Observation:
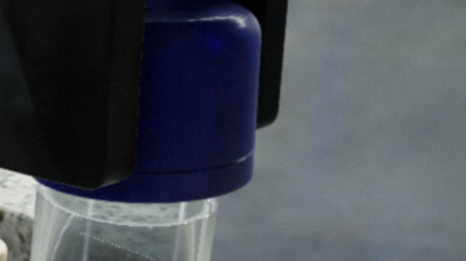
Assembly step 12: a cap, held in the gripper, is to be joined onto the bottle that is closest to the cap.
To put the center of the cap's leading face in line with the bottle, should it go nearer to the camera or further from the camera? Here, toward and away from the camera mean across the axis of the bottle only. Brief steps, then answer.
Bottom at (139, 171), bottle at (126, 195)
Gap along the axis ≈ 4.2 mm
Pushed straight on, it lands at (135, 200)
Its miss has a component of 3.4 px nearer to the camera
Scale that way ≈ 2.4 px/mm
Offset = 3.4 / 2.4 = 1.4 mm
So: further
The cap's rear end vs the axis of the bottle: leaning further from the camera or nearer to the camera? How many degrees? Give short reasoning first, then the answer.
If it were straight, the cap would be seen about 72° from end-on
It's seen about 74° from end-on
Its rear end leans 74 - 72 = 2° further from the camera, so its bottom points nearer to the camera
So: 2 degrees further
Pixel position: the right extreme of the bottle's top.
(218, 205)
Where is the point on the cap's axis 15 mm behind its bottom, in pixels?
(144, 61)
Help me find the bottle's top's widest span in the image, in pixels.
182
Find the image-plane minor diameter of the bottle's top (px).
60
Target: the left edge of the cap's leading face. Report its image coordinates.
(28, 167)
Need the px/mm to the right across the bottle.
7.2
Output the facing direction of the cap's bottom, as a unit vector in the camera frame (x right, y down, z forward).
[0.00, 0.92, 0.40]
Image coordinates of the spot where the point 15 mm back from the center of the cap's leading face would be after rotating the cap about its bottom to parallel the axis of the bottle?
(152, 63)
